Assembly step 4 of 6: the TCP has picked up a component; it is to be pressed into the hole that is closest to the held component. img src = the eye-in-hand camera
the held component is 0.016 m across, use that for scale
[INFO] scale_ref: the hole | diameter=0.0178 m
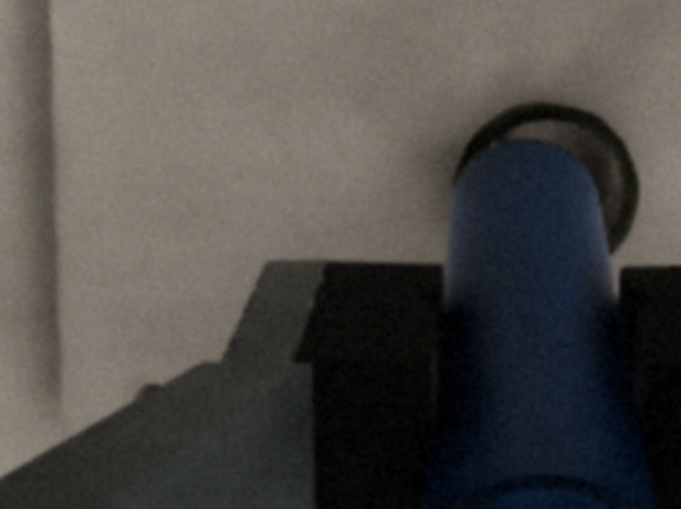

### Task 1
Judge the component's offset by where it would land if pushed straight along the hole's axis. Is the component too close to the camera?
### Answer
Yes.
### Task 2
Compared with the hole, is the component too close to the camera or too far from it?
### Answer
Too close
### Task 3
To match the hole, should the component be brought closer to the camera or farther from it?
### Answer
Farther
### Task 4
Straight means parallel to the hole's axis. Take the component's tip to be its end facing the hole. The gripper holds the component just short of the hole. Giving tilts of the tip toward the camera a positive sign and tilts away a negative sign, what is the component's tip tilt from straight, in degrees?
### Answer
+5.6°
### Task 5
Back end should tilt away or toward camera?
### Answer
toward
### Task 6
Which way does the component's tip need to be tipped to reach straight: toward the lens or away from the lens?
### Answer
Away from the lens, by 5.6°.
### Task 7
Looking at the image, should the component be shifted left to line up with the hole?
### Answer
No
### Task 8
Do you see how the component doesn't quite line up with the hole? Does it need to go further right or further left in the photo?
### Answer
It needs to go further right.
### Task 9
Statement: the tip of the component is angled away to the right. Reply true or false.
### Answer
true
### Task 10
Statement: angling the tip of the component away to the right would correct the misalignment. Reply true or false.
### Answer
false
